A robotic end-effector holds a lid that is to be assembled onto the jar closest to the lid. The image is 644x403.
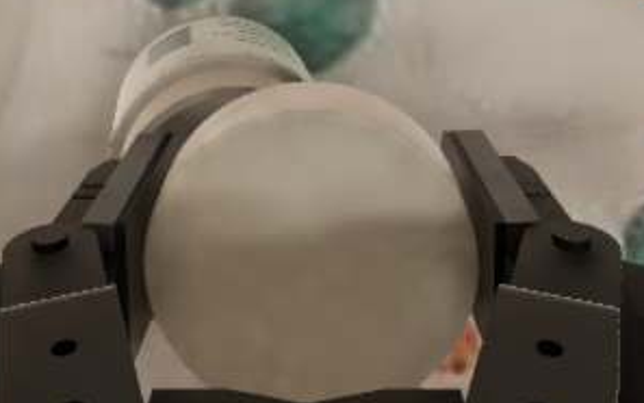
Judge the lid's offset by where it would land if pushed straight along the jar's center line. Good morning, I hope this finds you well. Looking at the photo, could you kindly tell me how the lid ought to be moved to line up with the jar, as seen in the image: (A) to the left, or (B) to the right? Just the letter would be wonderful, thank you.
A
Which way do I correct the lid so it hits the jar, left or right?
left
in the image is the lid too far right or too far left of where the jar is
too far right
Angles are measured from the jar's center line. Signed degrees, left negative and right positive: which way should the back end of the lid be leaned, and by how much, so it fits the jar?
+10°
